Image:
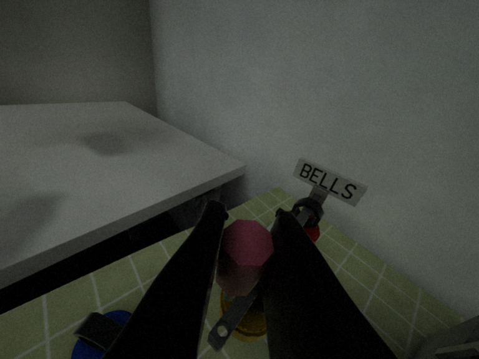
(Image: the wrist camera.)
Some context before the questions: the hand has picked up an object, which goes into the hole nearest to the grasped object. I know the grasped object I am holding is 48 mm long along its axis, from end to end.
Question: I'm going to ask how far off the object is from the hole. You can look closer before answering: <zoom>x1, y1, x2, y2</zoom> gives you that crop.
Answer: <zoom>170, 229, 300, 359</zoom>
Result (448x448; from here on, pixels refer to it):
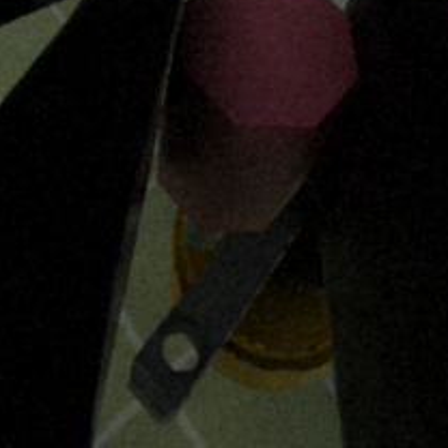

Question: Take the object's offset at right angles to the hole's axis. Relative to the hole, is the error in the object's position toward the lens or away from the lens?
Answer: Away from the lens

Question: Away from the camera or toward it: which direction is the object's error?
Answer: Away from the camera.

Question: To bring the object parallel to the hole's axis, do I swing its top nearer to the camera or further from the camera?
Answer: further

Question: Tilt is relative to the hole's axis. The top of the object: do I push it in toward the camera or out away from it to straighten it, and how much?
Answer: Out away from the camera, 4.4 degrees

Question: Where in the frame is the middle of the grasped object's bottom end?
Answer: [197, 240]

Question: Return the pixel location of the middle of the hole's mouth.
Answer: [183, 343]

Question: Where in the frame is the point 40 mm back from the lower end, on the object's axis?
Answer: [252, 86]

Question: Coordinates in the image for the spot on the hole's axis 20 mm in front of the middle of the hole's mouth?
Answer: [201, 291]

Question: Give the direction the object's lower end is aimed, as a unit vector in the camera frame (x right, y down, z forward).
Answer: [-0.17, 0.76, 0.63]

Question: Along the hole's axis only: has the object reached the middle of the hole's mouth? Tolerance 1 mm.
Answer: no

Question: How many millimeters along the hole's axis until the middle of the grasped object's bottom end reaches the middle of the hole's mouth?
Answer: 28.8 mm

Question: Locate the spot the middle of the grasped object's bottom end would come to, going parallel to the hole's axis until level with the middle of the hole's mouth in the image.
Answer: [172, 322]

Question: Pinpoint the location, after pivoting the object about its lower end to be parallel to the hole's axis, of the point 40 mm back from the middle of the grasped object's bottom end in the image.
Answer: [254, 56]

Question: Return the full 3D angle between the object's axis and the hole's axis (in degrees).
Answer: 4.6°
